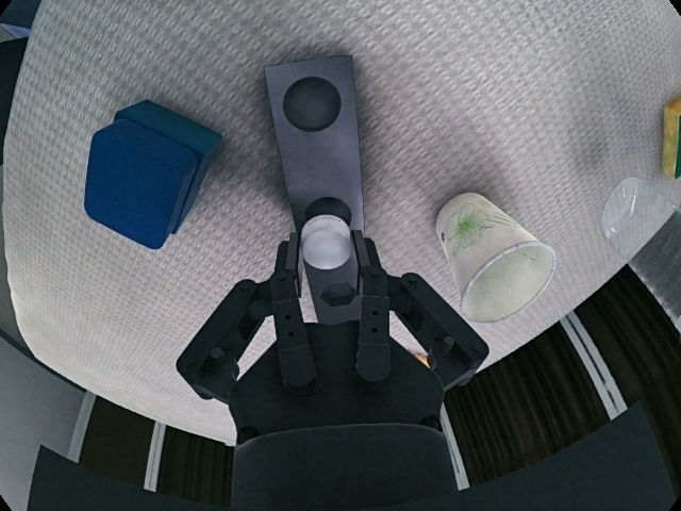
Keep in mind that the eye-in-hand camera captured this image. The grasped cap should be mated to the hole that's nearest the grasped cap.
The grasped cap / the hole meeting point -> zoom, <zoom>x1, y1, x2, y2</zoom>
<zoom>270, 160, 380, 270</zoom>
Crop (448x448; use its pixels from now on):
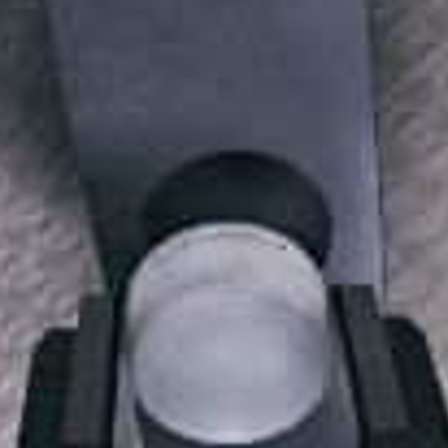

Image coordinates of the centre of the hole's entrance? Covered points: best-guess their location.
[234, 236]

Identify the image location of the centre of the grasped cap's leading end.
[226, 304]

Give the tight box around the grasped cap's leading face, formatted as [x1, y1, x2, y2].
[128, 221, 323, 379]

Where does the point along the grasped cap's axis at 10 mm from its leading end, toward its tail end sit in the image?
[228, 341]

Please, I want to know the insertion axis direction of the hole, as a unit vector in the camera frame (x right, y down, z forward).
[-0.08, -0.63, 0.77]

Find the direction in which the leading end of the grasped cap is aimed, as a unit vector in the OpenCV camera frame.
[-0.07, -0.63, 0.77]

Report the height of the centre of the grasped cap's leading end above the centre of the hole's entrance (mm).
9.5

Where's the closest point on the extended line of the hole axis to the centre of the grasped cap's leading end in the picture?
[237, 268]

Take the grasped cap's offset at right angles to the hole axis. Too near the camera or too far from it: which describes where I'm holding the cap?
Too far from it.

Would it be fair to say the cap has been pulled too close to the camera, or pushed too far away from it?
pushed

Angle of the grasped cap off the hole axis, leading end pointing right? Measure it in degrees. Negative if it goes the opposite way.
1

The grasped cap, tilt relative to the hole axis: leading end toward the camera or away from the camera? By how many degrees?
0 degrees

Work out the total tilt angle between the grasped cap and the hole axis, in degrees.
1
